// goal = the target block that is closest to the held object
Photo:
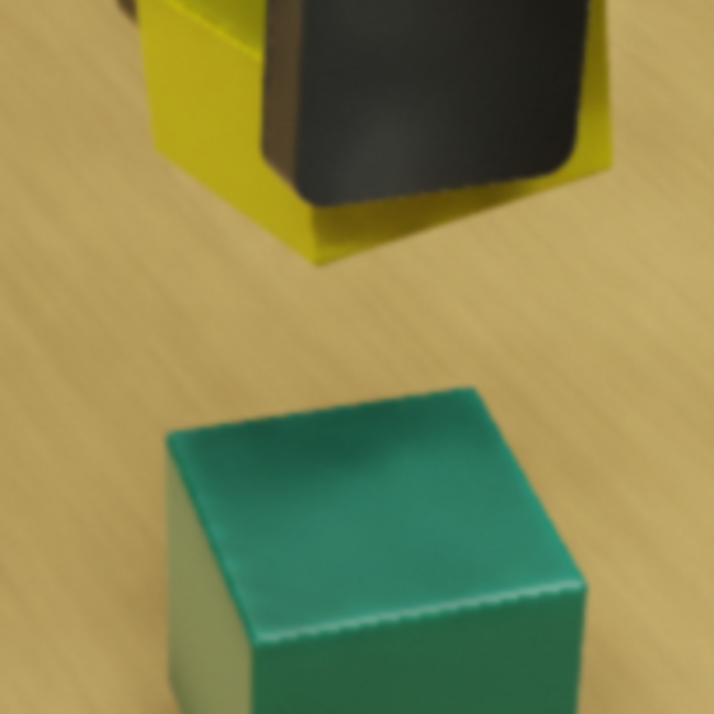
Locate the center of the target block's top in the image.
(370, 504)
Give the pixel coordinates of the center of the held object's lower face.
(380, 161)
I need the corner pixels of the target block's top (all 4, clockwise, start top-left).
(160, 428), (476, 381), (593, 584), (251, 644)
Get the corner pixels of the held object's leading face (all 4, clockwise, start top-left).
(151, 152), (437, 64), (616, 170), (315, 271)
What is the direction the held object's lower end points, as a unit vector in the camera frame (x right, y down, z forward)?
[0.04, 0.88, 0.48]
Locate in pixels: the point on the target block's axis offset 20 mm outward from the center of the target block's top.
(377, 296)
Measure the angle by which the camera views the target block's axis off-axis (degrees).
53.5
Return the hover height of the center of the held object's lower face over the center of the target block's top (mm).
30.8
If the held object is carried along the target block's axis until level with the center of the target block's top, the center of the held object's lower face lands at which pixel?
(370, 488)
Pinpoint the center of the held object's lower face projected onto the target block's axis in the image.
(380, 176)
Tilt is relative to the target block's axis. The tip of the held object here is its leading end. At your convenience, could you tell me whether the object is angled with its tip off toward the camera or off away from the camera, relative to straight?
Toward
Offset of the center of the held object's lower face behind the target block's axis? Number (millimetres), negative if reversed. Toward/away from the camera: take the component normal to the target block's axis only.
2.2
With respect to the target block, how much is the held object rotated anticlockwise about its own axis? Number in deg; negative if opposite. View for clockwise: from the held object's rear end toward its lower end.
14.2
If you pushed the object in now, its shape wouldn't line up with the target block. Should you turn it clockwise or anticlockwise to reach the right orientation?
Turn it clockwise.
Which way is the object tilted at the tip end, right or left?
Right
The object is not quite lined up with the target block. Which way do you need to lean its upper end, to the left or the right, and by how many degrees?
To the right, 5.8°
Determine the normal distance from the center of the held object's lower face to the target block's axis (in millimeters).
2.2
